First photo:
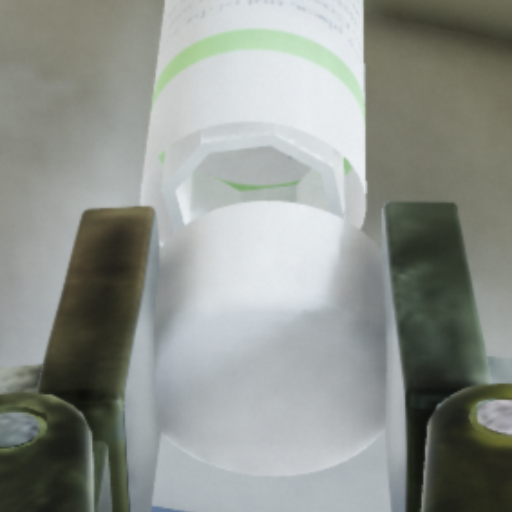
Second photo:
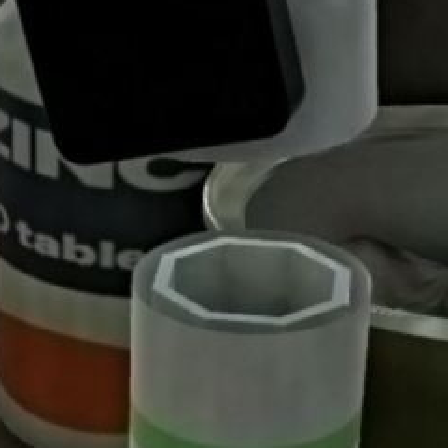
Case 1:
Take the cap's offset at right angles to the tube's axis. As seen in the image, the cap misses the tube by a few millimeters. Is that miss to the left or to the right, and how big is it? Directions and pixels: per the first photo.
To the right, 2.3 mm
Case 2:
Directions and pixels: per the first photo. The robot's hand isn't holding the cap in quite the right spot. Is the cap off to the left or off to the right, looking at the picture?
It's off to the right.
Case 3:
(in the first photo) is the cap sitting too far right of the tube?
yes
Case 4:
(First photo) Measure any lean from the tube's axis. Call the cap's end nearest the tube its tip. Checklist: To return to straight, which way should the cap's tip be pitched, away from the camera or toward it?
The tip should be pitched 5° toward the camera.
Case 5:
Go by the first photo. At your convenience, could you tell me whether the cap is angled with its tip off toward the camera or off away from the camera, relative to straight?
Away
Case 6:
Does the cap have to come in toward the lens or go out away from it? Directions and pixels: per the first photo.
out
